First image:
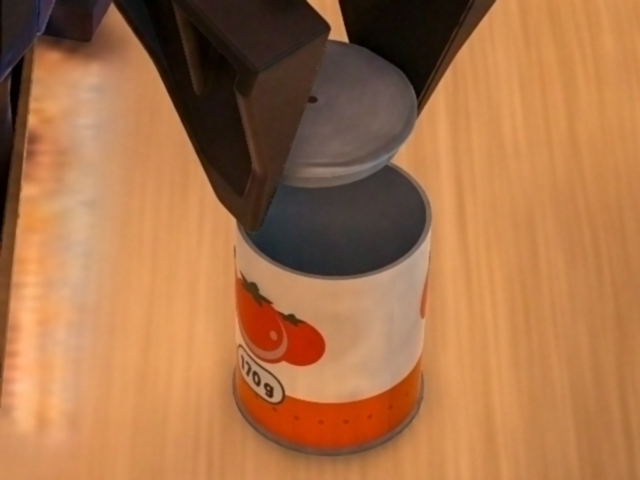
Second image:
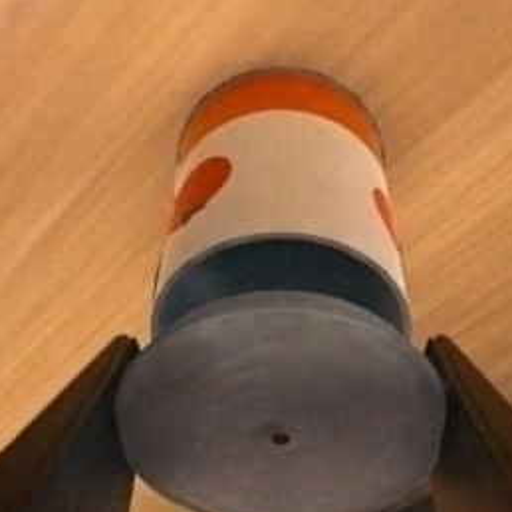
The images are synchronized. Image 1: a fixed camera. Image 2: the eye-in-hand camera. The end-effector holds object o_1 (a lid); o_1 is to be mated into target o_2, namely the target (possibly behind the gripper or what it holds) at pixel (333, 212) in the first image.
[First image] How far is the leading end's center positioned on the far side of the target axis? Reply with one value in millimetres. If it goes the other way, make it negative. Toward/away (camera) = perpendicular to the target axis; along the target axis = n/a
+5

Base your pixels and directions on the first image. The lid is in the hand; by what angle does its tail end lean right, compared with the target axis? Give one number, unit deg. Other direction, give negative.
-0.2

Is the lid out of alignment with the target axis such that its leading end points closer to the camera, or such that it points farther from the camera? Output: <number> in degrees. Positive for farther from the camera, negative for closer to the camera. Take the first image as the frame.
+0.2
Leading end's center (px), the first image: [311, 126]
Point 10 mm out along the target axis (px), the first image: [334, 179]
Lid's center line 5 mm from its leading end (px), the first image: [312, 109]
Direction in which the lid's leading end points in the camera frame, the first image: [-0.01, 0.73, 0.68]
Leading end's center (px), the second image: [280, 398]
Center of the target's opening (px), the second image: [280, 338]
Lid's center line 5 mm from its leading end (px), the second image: [280, 425]
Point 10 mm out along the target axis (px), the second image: [280, 381]
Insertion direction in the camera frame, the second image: [0.01, -0.68, 0.73]
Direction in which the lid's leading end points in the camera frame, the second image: [0.02, -0.68, 0.73]
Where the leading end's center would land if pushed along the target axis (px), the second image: [280, 305]
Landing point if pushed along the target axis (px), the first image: [310, 196]

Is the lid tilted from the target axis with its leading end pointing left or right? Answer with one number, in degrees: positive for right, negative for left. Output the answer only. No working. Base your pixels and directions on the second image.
+0.3

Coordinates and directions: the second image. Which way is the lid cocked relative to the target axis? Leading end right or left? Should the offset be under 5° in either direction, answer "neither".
neither
